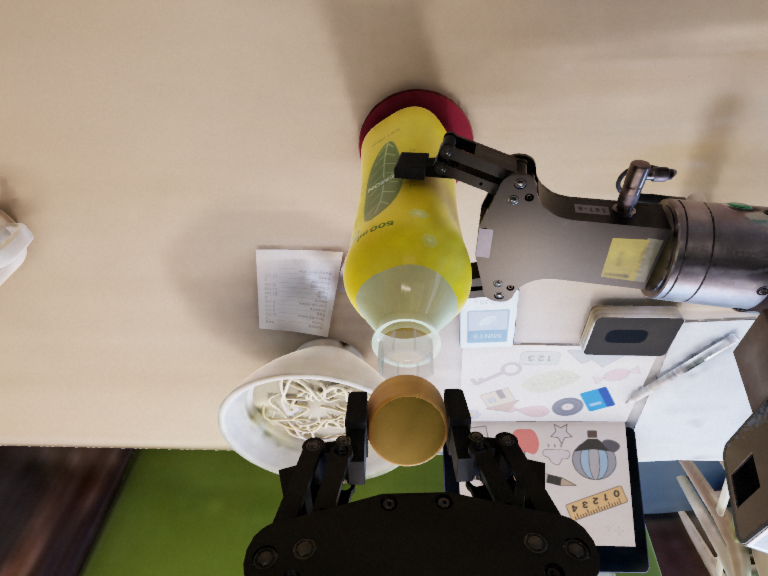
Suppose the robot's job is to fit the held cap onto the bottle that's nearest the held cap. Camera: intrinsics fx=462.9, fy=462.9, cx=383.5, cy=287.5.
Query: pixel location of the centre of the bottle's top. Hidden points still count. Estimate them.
(406, 368)
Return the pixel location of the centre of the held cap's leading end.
(405, 410)
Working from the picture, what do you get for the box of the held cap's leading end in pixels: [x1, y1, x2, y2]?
[367, 374, 444, 445]
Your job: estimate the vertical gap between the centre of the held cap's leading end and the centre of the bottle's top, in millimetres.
21 mm
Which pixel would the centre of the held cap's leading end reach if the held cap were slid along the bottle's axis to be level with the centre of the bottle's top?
(406, 368)
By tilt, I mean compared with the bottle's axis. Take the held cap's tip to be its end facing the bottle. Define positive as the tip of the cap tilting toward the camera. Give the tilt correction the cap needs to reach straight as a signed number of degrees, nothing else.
29
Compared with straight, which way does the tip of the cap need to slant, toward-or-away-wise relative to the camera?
Toward the camera
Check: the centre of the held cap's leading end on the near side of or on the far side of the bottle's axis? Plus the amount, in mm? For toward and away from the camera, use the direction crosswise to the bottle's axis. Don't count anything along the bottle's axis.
0 mm
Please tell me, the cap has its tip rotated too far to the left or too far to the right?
Too far to the left.
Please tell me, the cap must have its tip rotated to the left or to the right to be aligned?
To the right.
